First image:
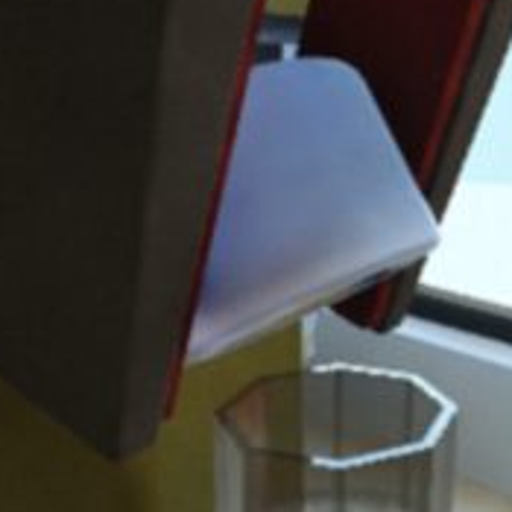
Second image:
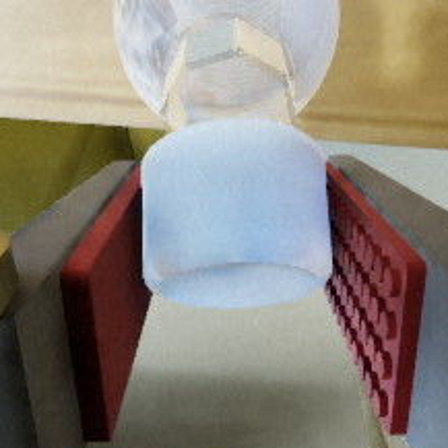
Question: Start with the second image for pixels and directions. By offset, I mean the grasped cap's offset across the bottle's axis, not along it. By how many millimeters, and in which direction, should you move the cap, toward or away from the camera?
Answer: 3.3 mm toward the camera
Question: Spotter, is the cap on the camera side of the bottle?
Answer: No
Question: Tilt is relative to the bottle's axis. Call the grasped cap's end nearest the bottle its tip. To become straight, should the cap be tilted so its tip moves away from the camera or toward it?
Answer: It should be tilted so its tip moves away from the camera.
